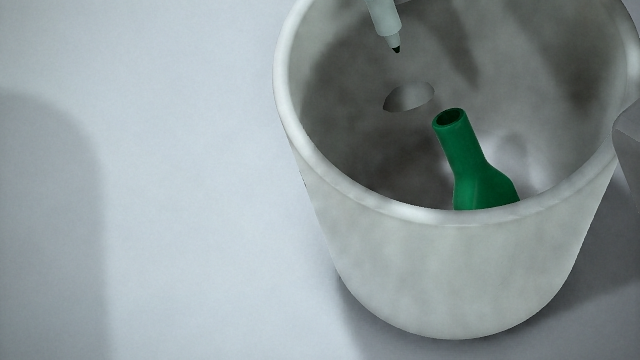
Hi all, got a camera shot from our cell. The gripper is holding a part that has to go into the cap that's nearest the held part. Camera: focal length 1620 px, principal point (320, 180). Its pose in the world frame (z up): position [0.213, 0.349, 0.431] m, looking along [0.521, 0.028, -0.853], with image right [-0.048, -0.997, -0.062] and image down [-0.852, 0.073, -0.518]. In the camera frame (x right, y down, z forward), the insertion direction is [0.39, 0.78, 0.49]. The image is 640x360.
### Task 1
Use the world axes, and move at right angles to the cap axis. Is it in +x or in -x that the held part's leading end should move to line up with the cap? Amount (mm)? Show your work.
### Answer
Move right ≈ 5.4 mm, along [0.26, -0.94, 0.22]
Move away from the camera ≈ 4.1 mm, along [0.86, 0.12, -0.49]
x: 5.4 × 0.26 + 4.1 × 0.86 = 4.9 mm
Final answer: +x, 4.9 mm
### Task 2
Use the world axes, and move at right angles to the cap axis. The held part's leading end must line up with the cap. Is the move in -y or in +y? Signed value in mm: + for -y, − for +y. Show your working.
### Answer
Move right ≈ 5.4 mm, along [0.26, -0.94, 0.22]
Move away from the camera ≈ 4.1 mm, along [0.86, 0.12, -0.49]
y: 5.4 × -0.94 + 4.1 × 0.12 = -4.6 mm
Final answer: +4.6
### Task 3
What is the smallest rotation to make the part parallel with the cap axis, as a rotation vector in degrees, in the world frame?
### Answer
[-5, 7, 0]
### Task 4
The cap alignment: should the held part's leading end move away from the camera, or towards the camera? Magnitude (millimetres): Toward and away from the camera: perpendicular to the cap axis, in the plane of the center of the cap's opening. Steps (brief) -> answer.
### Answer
Leading end at (398, 52), cap at (448, 117)
Gap along the axis ≈ 27.0 mm
Pushed straight in, it lands at (433, 132)
Its miss has a component of 7.2 px towards the camera
Scale that way ≈ 1.73 px/mm
Offset = 7.2 / 1.73 = 4.2 mm
Final answer: away, 4.2 mm
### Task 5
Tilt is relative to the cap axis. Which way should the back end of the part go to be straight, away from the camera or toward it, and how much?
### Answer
Away from the camera, 8 degrees.
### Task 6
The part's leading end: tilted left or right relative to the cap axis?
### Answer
left
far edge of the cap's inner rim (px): (445, 112)
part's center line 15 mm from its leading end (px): (382, 8)
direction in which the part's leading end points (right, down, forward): [0.31, 0.73, 0.61]
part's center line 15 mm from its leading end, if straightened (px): (377, 6)
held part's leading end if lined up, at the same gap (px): (413, 38)
